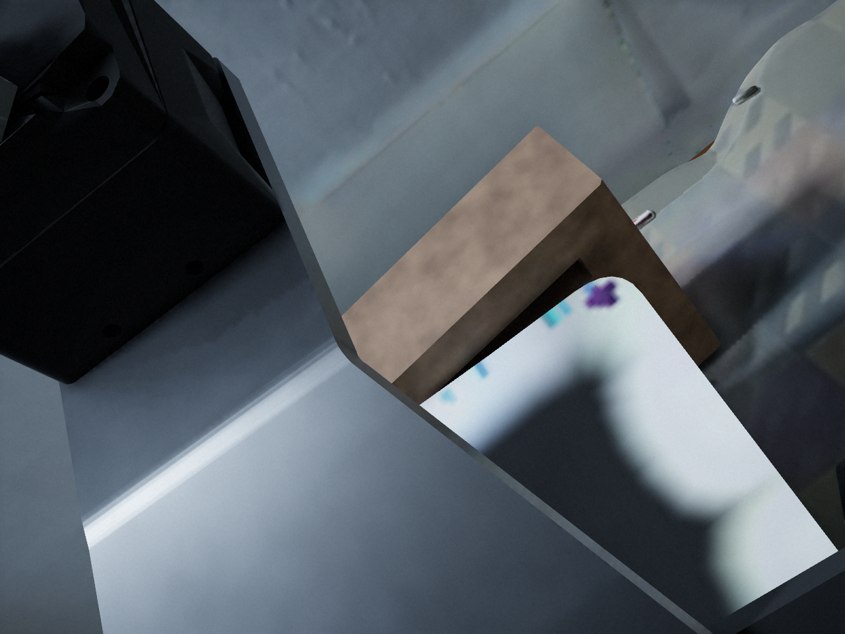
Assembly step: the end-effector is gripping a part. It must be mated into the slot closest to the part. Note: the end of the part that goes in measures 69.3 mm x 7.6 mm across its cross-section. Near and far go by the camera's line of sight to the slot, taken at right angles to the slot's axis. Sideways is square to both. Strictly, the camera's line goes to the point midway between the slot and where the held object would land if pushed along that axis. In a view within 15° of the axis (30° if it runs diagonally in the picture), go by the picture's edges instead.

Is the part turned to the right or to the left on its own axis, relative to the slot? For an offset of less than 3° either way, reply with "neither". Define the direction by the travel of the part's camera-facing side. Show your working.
Across its leading end, its midline runs from x=397, y=432 to x=605, y=281
Matched to the slot, that would run from x=398, y=433 to x=604, y=280
So it's rolled about 1° to the right
Final answer: neither
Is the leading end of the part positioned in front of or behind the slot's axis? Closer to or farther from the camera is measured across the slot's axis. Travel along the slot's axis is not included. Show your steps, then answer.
Leading end at x=498, y=359, slot at x=475, y=371
Gap along the axis ≈ 3.6 mm
Pushed straight in, it lands at x=490, y=349
Its miss has a component of 7.8 px toward the viewer
Scale that way ≈ 2.65 px/mm
Offset = 7.8 / 2.65 = 2.9 mm
Final answer: In front
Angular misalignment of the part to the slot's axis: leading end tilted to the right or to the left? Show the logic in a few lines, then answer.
Leading end at x=498, y=359
30 mm back along its center line: x=552, y=459
If it were straight, that would be at x=572, y=449
The difference has a component of 22.0 px to the left
At about 4.86 px/mm, that's 22.0 / 4.86 = 4.5 mm
Its tail end leans asin(4.5 / 30) = 9° that way, so its leading end points to the right
Final answer: Right
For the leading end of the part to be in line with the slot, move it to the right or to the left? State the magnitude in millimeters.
5.8 mm left
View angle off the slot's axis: 52°
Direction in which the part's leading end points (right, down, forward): [-0.31, -0.66, 0.68]
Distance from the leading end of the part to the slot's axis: 6.5 mm
